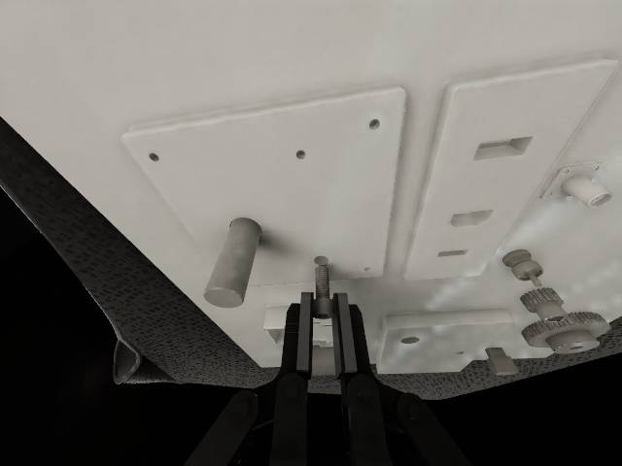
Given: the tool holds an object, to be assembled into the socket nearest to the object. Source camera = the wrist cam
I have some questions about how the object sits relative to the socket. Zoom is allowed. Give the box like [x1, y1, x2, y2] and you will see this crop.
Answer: [270, 230, 370, 330]
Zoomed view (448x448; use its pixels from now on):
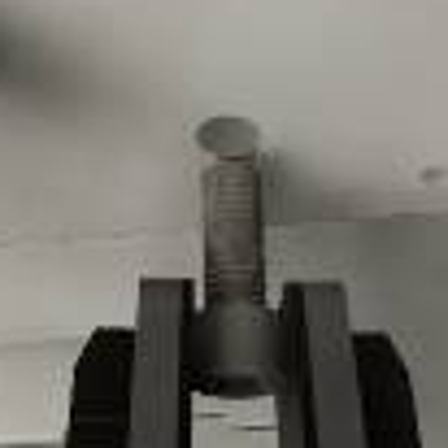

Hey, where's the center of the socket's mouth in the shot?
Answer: [228, 136]

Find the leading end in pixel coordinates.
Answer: [230, 174]

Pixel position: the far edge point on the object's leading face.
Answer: [231, 188]

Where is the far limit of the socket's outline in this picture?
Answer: [229, 156]

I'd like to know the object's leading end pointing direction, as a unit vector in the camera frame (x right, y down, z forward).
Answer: [0.00, -0.80, 0.60]

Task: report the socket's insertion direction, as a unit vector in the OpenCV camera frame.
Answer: [0.01, -0.69, 0.72]

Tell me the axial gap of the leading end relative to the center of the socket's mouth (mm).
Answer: 5

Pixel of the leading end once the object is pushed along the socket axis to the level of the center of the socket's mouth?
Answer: [229, 145]

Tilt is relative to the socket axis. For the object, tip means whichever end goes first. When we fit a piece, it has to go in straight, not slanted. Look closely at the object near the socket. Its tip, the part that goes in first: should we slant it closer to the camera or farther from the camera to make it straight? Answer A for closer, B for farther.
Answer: B

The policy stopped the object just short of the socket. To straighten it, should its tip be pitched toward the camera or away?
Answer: Its tip should be pitched away from the camera.

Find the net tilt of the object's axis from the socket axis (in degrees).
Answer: 9.5
